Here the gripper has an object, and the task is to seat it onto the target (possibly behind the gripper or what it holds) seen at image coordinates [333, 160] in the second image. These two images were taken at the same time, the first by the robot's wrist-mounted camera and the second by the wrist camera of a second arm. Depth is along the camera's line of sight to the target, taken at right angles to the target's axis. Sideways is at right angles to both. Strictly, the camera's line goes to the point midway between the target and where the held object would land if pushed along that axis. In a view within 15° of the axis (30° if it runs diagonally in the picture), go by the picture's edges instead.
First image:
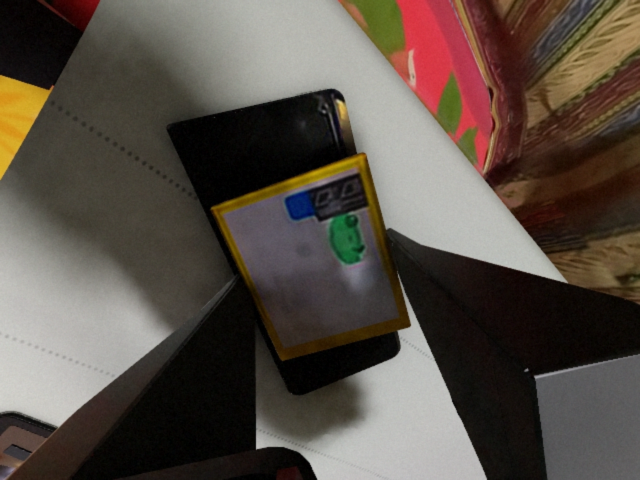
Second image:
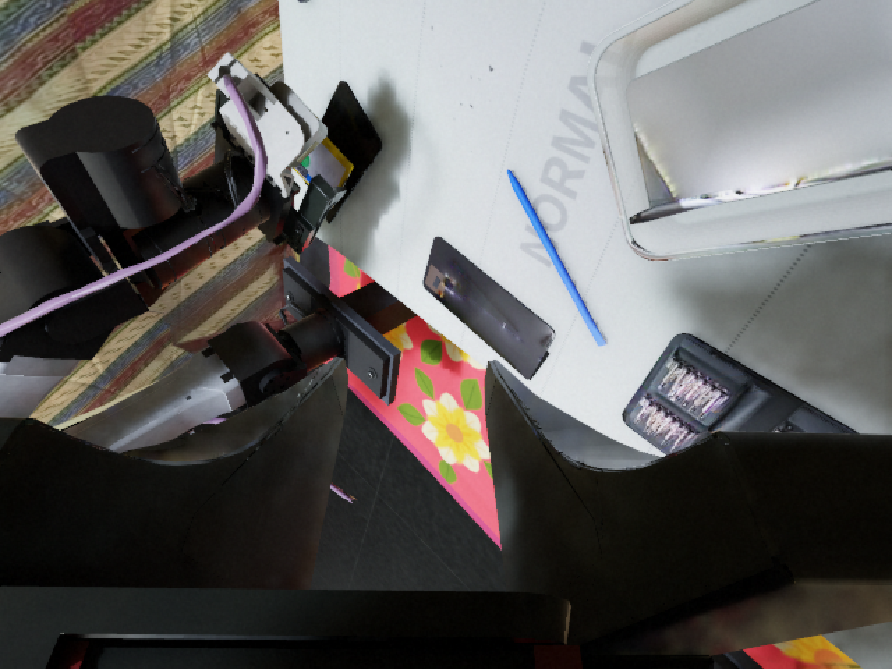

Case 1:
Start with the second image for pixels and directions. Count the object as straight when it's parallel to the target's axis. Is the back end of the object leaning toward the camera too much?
Yes
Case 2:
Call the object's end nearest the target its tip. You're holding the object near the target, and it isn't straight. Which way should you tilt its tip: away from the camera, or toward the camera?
toward
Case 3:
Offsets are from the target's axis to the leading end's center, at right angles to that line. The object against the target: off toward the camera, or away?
away
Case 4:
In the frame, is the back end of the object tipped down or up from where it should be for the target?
down
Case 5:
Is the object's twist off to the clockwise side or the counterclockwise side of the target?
counterclockwise
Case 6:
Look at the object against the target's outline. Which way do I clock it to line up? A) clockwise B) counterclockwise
A
